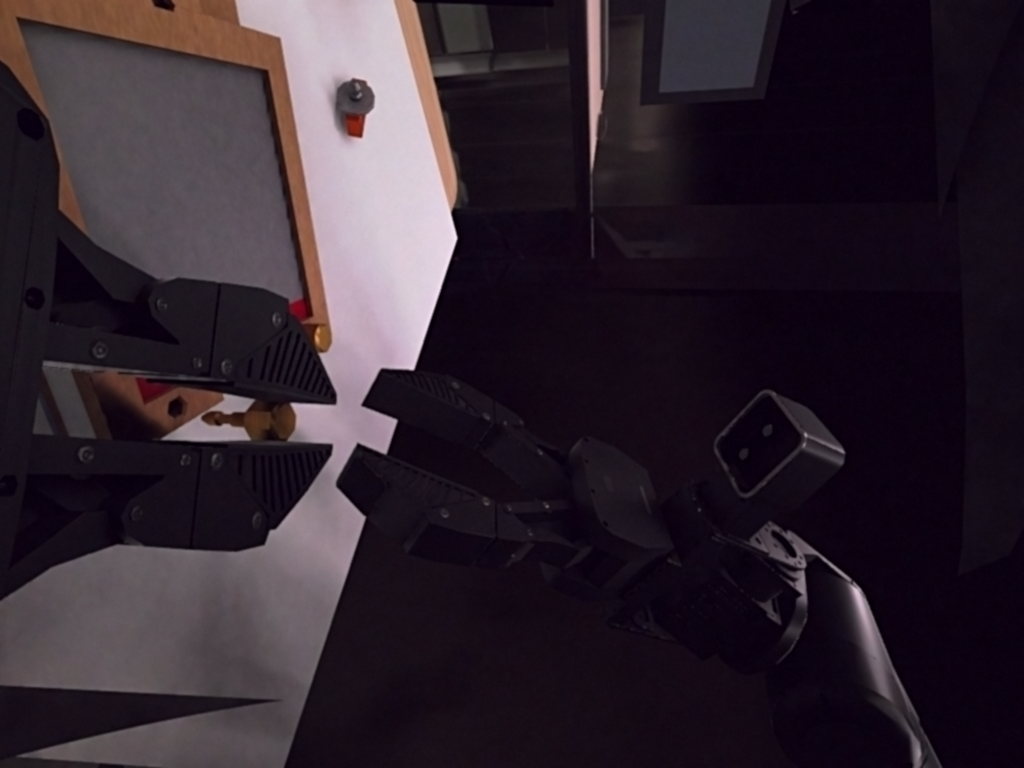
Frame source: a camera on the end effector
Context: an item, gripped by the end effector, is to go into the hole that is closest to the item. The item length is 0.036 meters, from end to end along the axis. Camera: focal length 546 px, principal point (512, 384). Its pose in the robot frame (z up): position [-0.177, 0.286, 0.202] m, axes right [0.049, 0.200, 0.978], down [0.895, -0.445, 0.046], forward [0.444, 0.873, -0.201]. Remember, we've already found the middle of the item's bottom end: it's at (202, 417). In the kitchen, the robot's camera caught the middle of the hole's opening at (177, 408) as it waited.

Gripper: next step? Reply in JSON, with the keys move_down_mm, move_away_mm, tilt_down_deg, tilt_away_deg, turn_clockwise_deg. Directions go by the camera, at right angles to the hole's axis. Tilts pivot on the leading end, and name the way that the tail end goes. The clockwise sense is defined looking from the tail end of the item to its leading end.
{"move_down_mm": -2.9, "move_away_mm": -5.8, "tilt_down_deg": 1, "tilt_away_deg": 1, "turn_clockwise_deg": 0}

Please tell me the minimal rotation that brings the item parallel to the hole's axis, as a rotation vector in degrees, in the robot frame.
[0, 1, 0]

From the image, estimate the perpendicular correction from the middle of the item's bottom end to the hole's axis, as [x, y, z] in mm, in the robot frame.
[-5.6, -3.4, 0.0]

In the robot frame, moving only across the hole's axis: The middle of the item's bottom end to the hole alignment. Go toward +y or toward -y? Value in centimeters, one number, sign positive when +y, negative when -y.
-0.3

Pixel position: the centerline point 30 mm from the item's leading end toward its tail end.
(270, 421)

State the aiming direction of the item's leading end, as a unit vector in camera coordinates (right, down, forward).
[-0.98, -0.03, 0.21]

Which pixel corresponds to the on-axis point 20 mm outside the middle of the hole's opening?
(223, 411)

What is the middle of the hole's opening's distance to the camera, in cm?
24.5 cm

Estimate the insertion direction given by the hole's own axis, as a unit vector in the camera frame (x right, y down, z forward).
[-0.98, -0.05, 0.20]

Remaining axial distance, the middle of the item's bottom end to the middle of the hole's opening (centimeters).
0.7 cm

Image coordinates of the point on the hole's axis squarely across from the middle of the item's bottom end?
(192, 409)

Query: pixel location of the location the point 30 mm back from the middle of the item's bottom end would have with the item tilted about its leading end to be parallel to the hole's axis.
(271, 422)

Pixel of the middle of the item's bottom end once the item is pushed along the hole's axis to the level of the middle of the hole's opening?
(188, 416)
